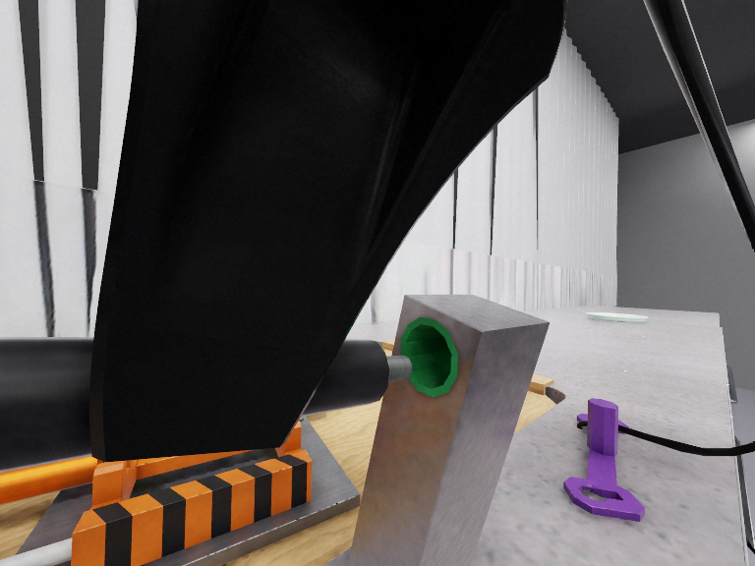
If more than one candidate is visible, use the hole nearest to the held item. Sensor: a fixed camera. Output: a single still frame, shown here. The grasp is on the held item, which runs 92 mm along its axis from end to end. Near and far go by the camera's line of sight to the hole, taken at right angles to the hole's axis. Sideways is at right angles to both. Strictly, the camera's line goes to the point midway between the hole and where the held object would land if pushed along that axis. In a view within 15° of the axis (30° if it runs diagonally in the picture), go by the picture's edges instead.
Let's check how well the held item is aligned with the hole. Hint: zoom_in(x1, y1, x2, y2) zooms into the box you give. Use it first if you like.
zoom_in(250, 240, 470, 460)
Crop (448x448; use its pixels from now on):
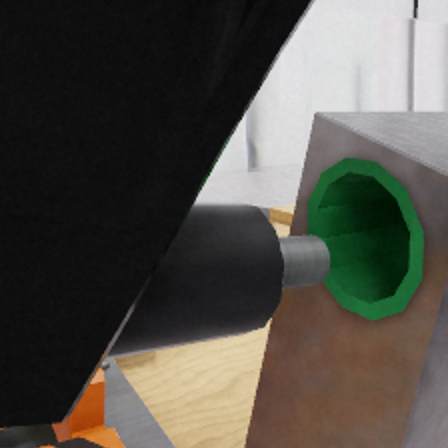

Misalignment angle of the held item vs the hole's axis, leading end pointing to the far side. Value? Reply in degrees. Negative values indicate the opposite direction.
5

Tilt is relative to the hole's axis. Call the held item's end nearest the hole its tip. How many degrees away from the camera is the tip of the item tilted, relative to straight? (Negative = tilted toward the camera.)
5°

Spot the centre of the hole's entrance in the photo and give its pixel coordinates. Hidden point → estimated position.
(359, 236)

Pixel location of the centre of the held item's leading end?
(314, 259)

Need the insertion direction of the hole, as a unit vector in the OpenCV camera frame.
[0.80, 0.02, 0.60]

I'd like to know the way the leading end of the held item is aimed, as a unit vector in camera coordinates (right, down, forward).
[0.76, 0.13, 0.64]

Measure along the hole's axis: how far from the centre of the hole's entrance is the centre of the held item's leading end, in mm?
8.0 mm

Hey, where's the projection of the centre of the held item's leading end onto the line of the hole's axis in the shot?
(315, 244)

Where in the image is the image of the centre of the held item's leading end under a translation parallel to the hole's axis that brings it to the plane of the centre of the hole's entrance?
(357, 250)
